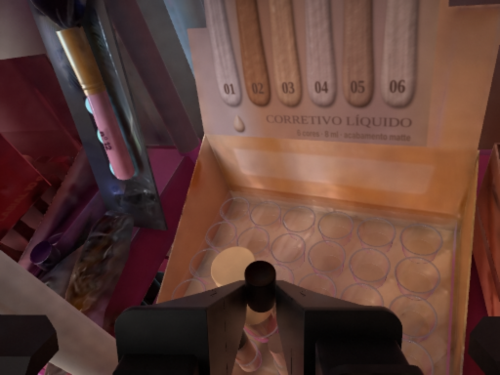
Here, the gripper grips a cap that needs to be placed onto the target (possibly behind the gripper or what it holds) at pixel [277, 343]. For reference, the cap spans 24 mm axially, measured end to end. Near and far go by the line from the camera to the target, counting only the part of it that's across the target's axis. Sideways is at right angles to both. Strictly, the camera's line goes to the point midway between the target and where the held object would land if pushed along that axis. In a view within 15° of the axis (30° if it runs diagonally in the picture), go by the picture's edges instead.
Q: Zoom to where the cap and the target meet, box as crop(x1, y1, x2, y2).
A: crop(200, 255, 320, 375)
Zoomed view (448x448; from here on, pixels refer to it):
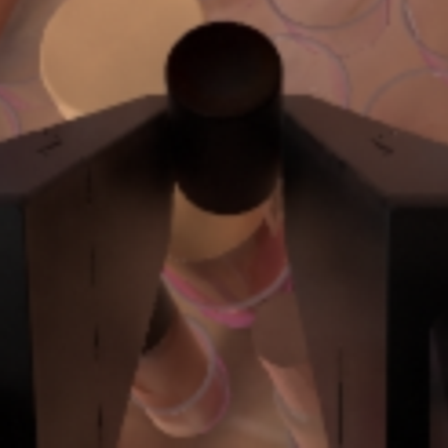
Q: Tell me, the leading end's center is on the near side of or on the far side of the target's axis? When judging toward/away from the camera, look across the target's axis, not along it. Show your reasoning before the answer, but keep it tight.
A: Leading end at (227, 168), target at (287, 329)
Gap along the axis ≈ 34.7 mm
Pushed straight on, it lands at (279, 275)
Its miss has a component of 50.7 px to the far side
Scale that way ≈ 6.5 px/mm
Offset = 50.7 / 6.5 = 7.8 mm
=> far side
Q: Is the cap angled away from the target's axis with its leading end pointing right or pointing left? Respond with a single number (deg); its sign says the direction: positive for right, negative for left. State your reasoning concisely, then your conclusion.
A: Leading end at (227, 168)
20 mm back along its center line: (223, 81)
If it were straight, that would be at (190, 92)
The difference has a component of 34.1 px right
At about 8.04 px/mm, that's 34.1 / 8.04 = 4.2 mm
Its rear end leans asin(4.2 / 20) = 12° that way, so its leading end points left
=> -12
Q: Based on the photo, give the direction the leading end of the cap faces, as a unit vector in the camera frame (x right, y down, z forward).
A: [0.05, 0.75, 0.66]
